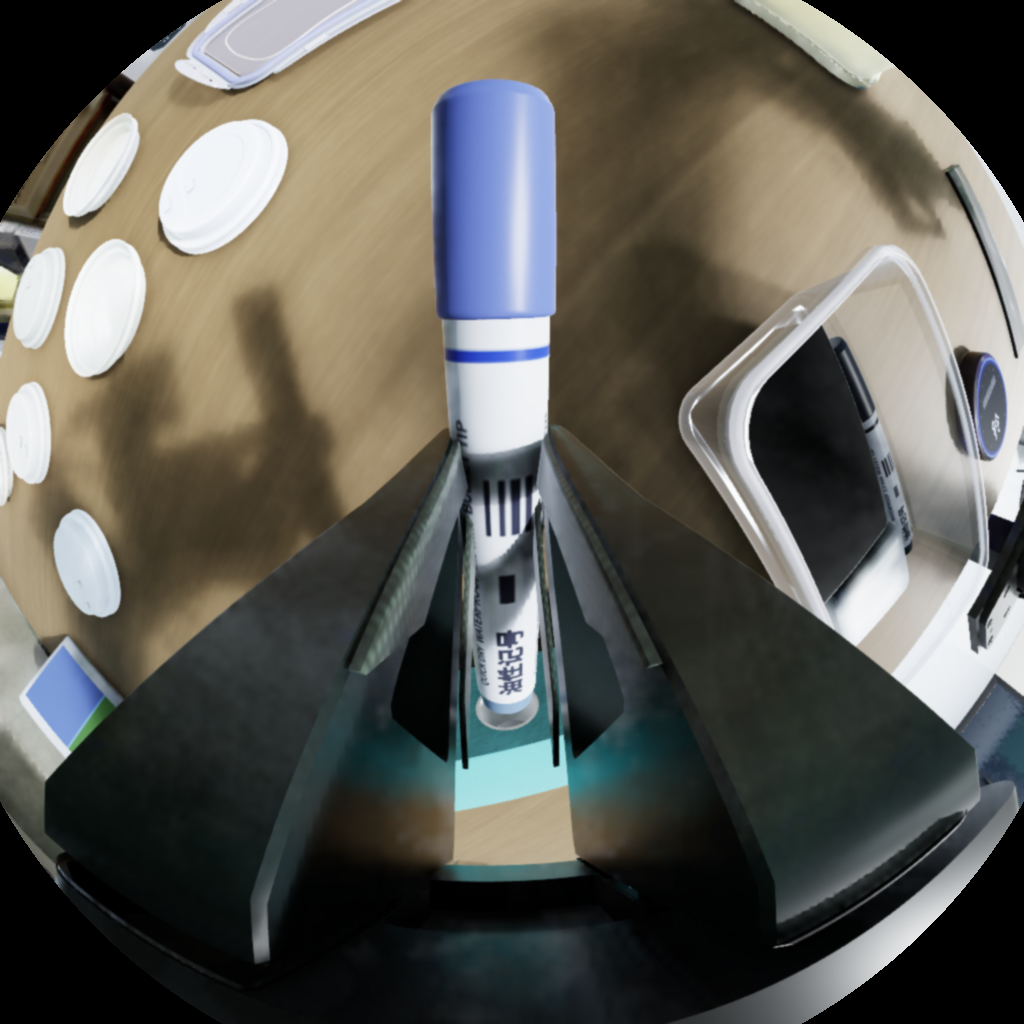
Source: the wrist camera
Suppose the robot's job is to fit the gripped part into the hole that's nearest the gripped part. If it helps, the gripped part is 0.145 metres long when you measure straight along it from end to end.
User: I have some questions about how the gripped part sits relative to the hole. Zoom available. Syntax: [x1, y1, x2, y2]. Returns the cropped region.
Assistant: [370, 530, 630, 790]
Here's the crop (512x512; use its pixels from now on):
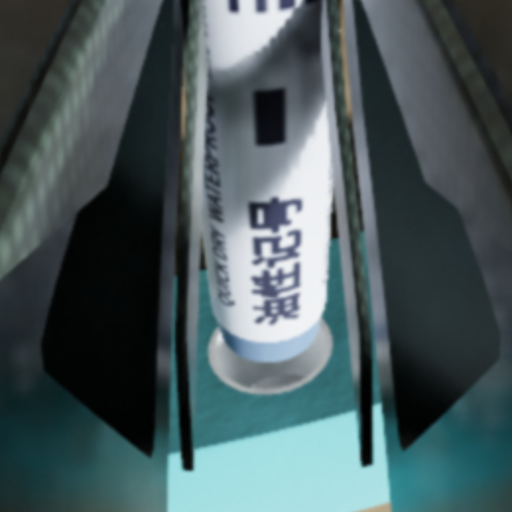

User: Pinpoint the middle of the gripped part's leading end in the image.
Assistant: [269, 328]

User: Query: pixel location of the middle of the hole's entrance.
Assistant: [270, 346]

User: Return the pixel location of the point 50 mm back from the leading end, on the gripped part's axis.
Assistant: [259, 91]

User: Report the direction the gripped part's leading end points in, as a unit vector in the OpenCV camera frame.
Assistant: [0.01, 0.85, 0.52]

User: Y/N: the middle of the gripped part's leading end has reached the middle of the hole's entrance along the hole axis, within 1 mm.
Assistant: No

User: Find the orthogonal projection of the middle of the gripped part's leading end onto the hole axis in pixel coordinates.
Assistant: [262, 313]

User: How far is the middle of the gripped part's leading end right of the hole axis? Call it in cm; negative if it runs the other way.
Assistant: 0.06

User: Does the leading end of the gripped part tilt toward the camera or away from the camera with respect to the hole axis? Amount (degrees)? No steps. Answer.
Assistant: Away, 2 deg

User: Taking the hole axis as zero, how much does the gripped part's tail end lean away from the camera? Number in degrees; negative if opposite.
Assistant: -2

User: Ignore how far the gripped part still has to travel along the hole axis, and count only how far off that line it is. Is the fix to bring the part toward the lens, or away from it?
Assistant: Away from the lens, 3.2 mm.

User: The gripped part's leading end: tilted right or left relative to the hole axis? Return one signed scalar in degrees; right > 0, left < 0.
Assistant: -5

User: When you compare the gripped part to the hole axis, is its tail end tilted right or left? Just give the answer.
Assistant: Right

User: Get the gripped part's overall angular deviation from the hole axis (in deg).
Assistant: 5 deg
